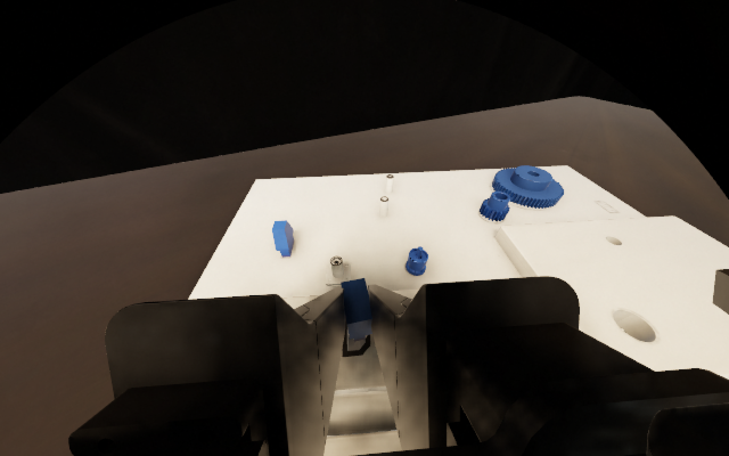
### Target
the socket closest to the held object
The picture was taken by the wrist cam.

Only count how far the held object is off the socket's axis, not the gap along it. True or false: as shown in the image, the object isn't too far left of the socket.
True
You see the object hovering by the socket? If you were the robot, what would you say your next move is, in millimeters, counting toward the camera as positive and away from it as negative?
+1.5 mm
